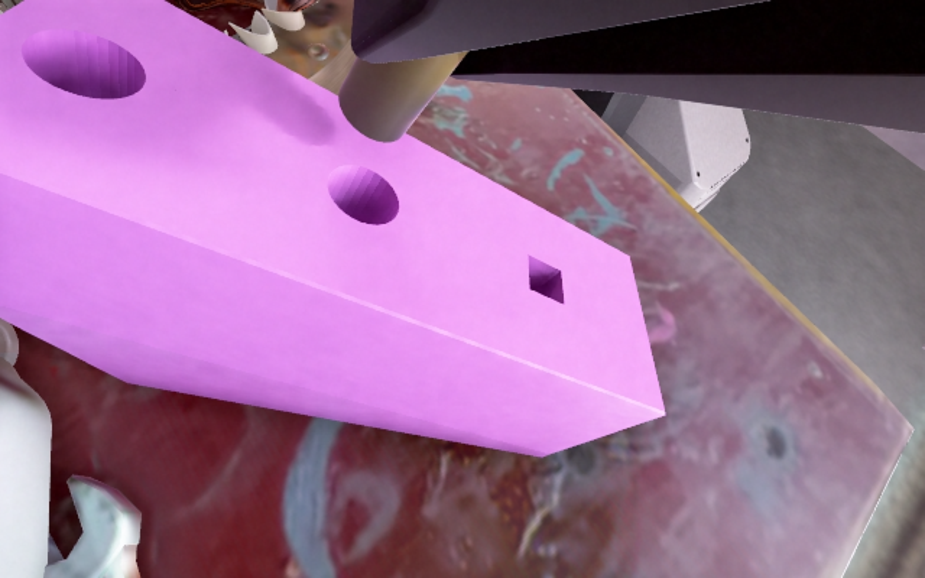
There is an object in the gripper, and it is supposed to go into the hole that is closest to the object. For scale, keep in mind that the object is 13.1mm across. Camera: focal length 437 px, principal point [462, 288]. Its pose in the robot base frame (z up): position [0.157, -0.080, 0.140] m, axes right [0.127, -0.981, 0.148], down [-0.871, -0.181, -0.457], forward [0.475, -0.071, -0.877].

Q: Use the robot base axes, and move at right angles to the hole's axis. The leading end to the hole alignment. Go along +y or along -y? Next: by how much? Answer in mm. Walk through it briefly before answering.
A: Move right ≈ 5.6 mm, along [-0.13, -0.92, -0.36]
Move farther from the camera ≈ -7.2 mm, along [0.98, -0.06, -0.20]
y: 5.6 × -0.92 + -7.2 × -0.06 = -4.7 mm
Answer: 4.7 mm -y

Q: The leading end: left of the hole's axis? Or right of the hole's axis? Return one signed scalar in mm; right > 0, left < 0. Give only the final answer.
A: -5.6

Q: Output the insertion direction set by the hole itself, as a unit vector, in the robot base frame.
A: [-0.16, 0.38, -0.91]

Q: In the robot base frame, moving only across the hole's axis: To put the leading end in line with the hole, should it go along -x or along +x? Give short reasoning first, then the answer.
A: Move right ≈ 5.6 mm, along [-0.13, -0.92, -0.36]
Move farther from the camera ≈ -7.2 mm, along [0.98, -0.06, -0.20]
x: 5.6 × -0.13 + -7.2 × 0.98 = -7.8 mm
Answer: -x

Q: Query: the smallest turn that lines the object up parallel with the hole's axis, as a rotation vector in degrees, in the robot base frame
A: [-4, 7, 4]

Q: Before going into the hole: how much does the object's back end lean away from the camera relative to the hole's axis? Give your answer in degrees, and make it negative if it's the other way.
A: -7

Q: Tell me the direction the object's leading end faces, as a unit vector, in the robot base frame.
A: [-0.02, 0.44, -0.90]

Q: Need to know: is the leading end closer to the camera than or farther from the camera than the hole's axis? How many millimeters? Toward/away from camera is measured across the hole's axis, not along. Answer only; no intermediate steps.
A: 7.2 mm farther

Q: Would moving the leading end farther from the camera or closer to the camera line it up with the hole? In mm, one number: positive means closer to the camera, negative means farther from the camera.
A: 7.2
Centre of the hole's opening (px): [364, 194]
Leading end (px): [373, 111]
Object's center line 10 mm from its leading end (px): [399, 72]
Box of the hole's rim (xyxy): [327, 164, 399, 224]
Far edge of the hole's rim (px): [375, 172]
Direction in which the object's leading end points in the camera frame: [-0.57, 0.35, 0.74]
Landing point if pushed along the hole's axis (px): [350, 157]
